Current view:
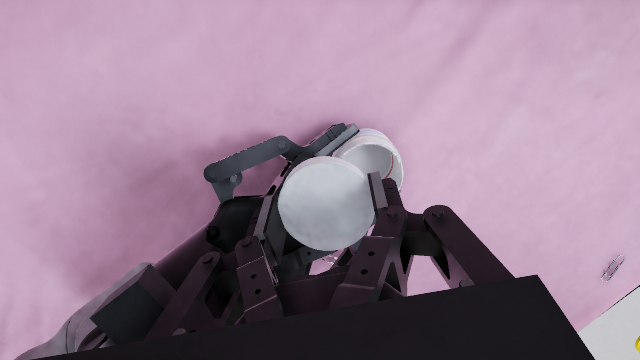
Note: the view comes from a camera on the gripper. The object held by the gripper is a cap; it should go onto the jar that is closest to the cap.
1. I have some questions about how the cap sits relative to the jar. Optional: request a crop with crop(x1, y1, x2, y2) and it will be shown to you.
crop(200, 80, 440, 320)
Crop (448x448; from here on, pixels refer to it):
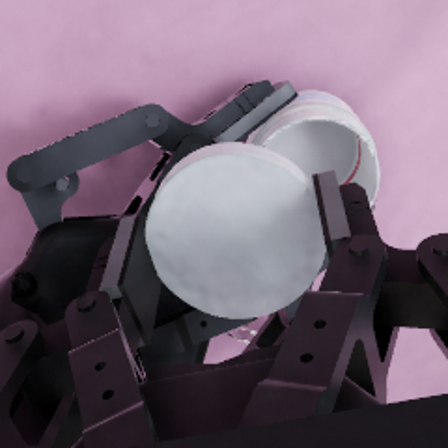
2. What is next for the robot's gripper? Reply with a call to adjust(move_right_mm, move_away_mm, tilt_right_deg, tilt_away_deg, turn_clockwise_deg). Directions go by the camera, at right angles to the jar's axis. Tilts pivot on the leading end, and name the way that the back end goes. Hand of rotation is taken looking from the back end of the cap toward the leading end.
adjust(27.1, -3.1, 3, -3, 0)
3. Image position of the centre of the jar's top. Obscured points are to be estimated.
[313, 179]
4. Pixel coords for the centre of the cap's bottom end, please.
[236, 223]
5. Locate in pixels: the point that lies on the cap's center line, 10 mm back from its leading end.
[234, 236]
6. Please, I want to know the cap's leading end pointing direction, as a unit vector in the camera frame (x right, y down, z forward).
[0.09, -0.35, 0.93]
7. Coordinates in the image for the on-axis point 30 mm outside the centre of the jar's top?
[322, 207]
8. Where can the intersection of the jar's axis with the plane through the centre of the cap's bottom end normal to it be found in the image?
[321, 204]
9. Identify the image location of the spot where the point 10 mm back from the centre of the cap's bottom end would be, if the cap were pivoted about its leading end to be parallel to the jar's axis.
[236, 234]
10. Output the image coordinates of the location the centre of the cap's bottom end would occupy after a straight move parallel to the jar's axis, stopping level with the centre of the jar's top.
[238, 197]
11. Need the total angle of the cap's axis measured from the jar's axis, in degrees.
4 degrees
